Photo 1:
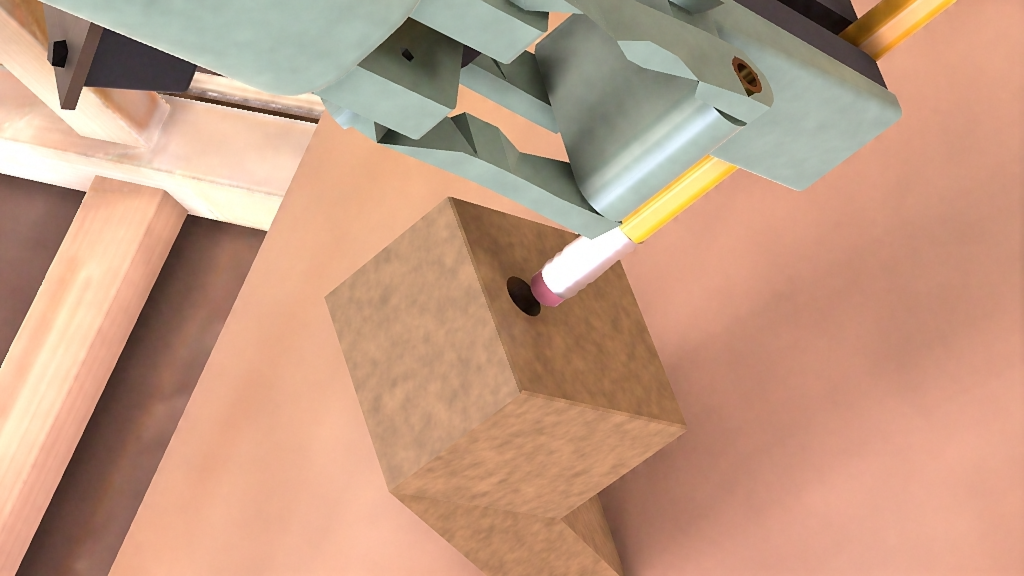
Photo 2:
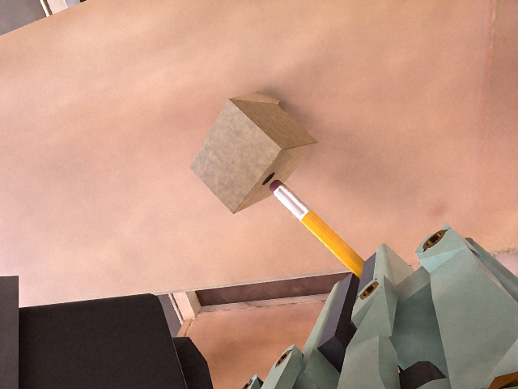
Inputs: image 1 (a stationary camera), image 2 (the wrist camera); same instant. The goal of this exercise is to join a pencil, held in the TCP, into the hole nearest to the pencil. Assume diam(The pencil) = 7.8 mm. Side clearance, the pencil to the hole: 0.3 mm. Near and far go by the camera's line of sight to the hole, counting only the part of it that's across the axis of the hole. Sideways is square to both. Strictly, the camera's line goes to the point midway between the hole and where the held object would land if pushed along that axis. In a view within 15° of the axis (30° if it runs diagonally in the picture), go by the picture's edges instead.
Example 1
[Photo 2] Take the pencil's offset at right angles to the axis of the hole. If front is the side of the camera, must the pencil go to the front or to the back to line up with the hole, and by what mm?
To the front, 1.7 mm.

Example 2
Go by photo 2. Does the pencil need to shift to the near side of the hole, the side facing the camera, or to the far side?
near

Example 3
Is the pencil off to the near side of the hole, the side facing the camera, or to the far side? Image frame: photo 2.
far
